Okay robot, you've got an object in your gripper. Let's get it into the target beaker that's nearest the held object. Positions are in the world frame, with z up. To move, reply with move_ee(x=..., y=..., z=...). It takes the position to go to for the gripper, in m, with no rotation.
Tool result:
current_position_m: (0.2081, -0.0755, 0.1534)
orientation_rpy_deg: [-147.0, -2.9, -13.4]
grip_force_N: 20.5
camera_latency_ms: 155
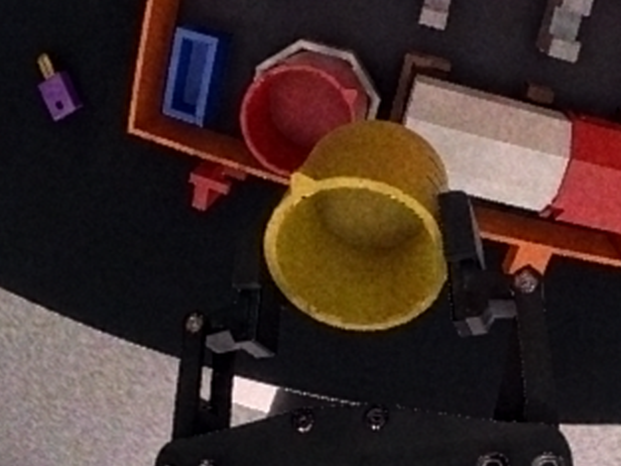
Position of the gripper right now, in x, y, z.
(0.2081, -0.0755, 0.1534)

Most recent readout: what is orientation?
[-147.0, -2.9, -13.4]

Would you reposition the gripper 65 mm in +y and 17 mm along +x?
move_ee(x=0.2251, y=-0.0105, z=0.1534)
